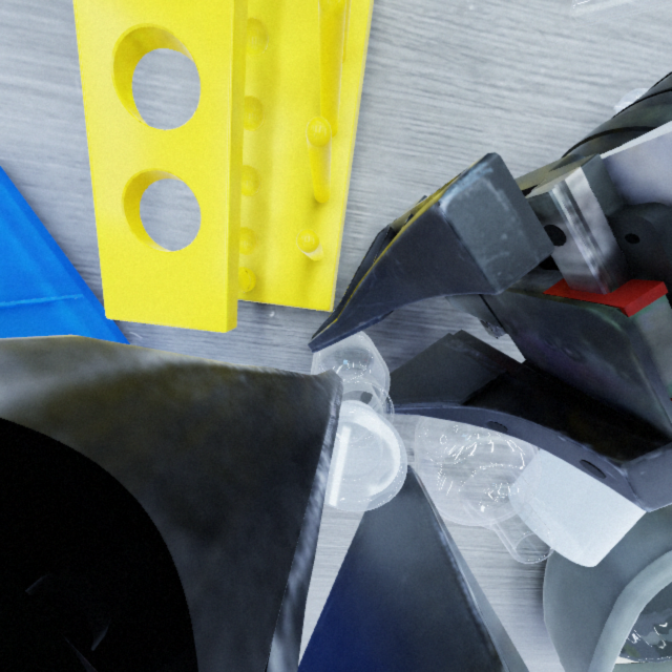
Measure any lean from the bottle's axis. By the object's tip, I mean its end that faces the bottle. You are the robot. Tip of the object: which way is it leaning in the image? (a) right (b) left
a
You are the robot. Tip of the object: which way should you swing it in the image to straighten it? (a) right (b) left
b
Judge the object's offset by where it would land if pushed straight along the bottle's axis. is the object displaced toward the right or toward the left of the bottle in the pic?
toward the left
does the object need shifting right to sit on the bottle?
yes
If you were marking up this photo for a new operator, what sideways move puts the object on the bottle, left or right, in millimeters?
Right, 2 mm
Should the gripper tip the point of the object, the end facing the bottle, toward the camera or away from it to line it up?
Toward the camera
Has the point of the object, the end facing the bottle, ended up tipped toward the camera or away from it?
Away from it
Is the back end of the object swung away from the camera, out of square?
No
